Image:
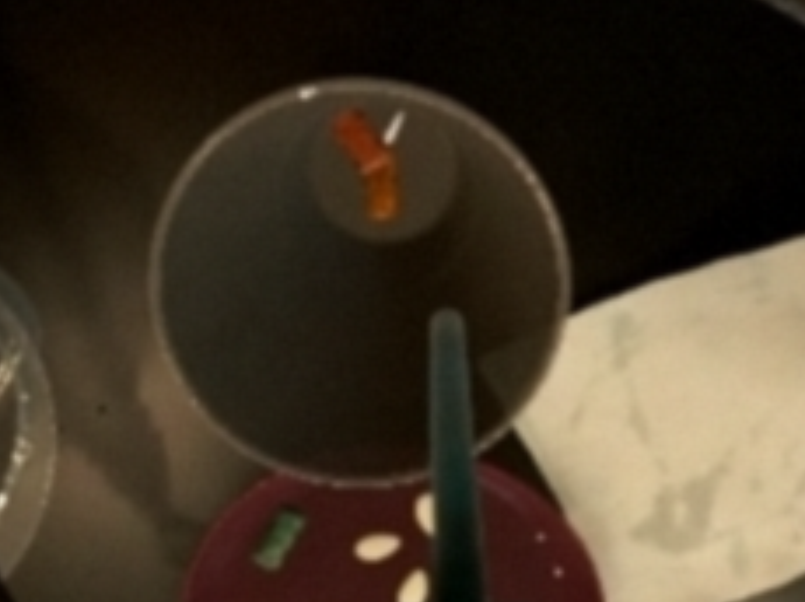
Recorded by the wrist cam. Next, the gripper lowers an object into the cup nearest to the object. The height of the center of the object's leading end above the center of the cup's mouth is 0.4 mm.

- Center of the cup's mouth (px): (357, 294)
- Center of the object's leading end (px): (447, 323)
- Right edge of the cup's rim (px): (560, 305)
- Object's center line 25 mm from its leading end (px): (448, 359)
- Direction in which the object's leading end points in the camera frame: [-0.10, -0.34, 0.94]
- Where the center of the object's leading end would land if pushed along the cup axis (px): (447, 322)
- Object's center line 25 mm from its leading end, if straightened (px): (449, 358)

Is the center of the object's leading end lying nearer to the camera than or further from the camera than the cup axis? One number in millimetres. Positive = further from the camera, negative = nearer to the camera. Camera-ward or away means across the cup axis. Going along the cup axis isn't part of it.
6

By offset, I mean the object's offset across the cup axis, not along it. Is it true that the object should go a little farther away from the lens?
No
